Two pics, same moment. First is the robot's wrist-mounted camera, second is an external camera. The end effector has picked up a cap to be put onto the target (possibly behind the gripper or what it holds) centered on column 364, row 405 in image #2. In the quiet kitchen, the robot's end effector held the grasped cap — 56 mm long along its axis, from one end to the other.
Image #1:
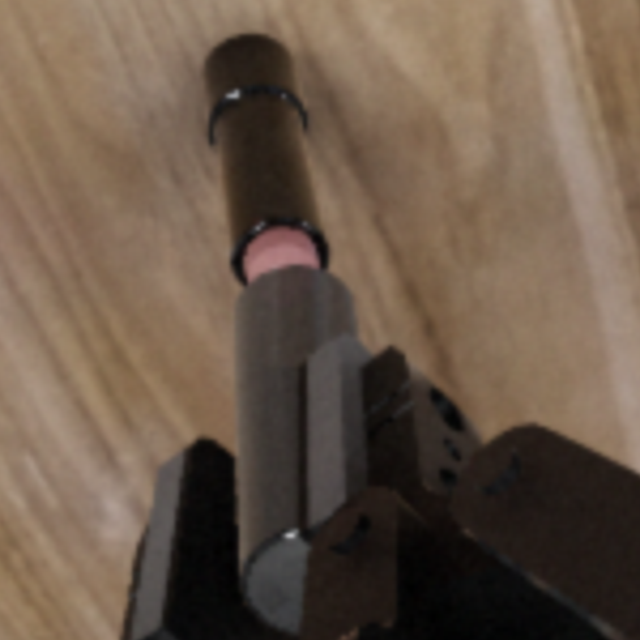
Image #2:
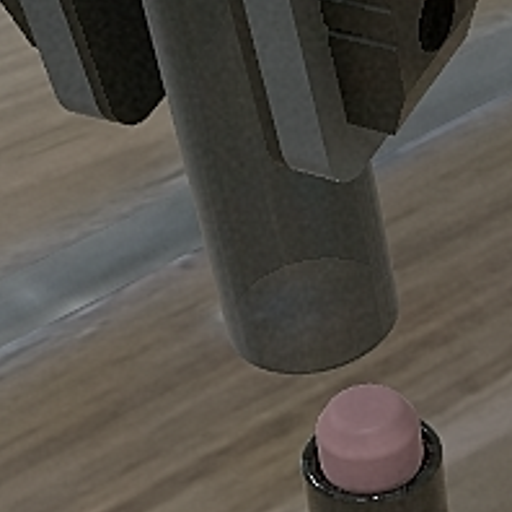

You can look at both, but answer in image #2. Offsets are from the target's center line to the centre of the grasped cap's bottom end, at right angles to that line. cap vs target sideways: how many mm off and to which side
4.1 mm, left

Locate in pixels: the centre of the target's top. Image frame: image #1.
(285, 285)

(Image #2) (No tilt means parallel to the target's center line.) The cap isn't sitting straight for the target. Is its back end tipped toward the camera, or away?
Toward

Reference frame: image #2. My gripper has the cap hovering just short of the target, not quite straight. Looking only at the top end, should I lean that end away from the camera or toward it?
Away from the camera.

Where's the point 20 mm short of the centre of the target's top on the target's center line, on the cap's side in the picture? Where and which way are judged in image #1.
(300, 367)

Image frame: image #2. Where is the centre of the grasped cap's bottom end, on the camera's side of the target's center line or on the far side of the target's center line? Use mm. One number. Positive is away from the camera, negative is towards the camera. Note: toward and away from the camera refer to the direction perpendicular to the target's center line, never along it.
-0.9

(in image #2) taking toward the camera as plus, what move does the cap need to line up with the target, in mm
-0.9 mm

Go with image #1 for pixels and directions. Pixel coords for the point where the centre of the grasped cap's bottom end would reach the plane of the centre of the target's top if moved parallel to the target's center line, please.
(285, 263)

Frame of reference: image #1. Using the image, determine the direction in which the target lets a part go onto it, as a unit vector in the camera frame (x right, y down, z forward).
[-0.13, -0.57, 0.81]

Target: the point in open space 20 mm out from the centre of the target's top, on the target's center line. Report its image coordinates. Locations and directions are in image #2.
(344, 256)

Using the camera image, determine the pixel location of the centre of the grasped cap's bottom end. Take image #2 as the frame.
(313, 314)

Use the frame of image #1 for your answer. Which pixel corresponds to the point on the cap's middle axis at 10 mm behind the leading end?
(298, 357)

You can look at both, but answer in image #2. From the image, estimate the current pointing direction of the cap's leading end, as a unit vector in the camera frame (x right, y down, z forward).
[0.17, 0.70, 0.69]

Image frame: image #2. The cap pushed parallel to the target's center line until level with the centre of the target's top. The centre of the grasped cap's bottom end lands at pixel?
(328, 415)

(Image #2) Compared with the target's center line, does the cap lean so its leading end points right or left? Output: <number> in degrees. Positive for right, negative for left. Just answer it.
3

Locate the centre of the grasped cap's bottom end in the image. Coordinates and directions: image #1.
(295, 318)

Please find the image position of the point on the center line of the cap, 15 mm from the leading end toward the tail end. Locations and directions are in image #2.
(288, 204)

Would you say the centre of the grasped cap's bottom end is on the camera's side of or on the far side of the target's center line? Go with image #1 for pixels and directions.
camera's side

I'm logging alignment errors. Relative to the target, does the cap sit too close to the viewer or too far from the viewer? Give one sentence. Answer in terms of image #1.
It sits too close to the viewer.
